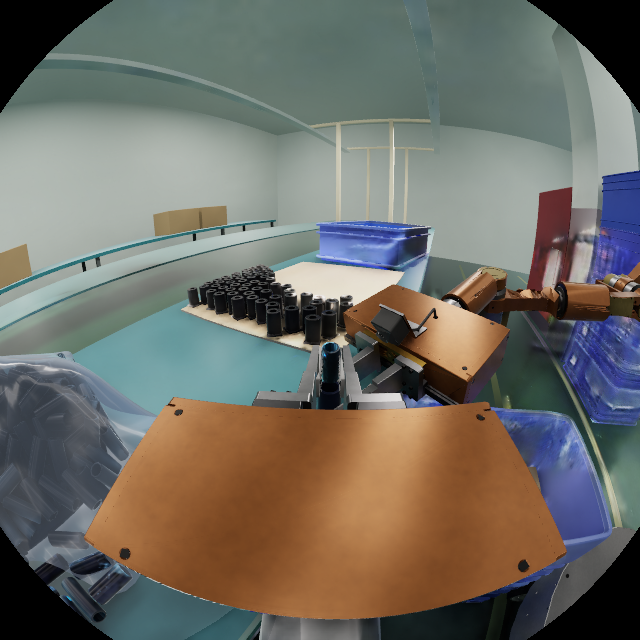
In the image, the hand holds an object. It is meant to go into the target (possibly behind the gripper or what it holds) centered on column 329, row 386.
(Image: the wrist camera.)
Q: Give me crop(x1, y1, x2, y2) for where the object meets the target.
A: crop(280, 310, 380, 410)
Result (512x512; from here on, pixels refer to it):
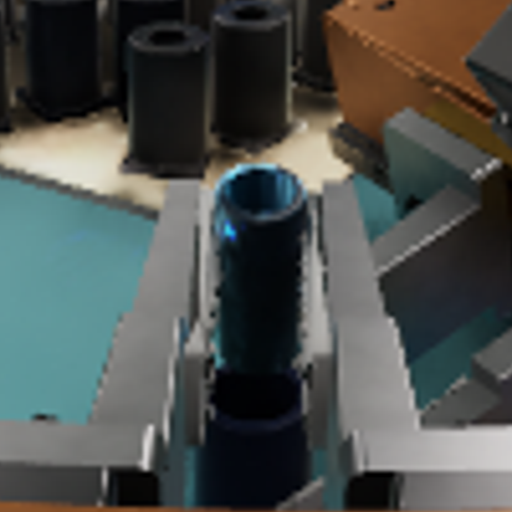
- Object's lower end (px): (259, 346)
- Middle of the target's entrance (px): (255, 392)
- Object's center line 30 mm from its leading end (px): (260, 196)
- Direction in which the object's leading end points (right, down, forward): [0.02, 0.82, 0.57]
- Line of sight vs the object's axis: 42°
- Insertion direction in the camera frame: [0.00, 0.91, 0.41]
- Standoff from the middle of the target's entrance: 9 mm
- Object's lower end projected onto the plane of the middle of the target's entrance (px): (258, 392)

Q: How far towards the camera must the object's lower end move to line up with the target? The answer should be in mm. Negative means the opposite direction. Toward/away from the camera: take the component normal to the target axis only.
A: 0

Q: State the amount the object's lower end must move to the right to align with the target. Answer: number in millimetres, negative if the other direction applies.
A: 0

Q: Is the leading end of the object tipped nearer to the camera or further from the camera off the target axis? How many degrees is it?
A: Further, 11°

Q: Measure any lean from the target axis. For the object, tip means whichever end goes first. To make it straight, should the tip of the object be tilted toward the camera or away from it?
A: The tip should be tilted 11° toward the camera.
